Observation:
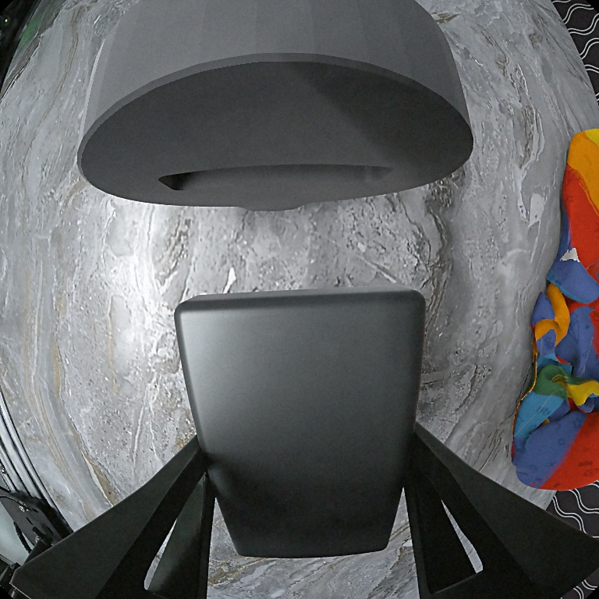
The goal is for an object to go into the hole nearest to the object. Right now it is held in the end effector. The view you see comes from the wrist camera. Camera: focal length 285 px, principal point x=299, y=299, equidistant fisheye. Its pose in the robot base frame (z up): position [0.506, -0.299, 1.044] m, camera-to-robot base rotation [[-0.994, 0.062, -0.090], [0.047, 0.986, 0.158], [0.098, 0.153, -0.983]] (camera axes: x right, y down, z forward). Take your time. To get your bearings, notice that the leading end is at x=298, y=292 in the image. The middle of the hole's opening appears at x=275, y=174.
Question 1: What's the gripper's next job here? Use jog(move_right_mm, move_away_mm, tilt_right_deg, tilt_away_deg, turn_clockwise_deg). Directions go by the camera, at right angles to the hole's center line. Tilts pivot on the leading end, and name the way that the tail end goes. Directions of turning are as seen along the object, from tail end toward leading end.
jog(-4.9, 8.3, 0, -1, 6)

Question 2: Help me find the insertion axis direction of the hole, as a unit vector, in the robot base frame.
[0.00, -1.00, 0.00]

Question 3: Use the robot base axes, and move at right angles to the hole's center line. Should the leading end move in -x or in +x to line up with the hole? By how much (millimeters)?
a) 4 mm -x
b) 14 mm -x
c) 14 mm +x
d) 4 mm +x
d

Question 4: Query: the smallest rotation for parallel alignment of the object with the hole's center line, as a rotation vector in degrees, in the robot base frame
[1, 0, 0]

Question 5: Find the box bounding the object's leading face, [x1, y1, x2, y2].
[171, 283, 427, 303]

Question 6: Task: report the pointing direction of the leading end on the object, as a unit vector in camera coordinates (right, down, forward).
[-0.05, -0.98, -0.17]

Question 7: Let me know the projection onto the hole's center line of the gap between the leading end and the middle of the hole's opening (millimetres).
35

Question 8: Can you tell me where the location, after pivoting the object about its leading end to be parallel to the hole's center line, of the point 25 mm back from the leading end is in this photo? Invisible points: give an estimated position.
x=302, y=376

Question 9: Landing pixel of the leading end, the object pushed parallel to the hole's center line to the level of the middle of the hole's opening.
x=292, y=165

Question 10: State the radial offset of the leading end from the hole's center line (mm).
10
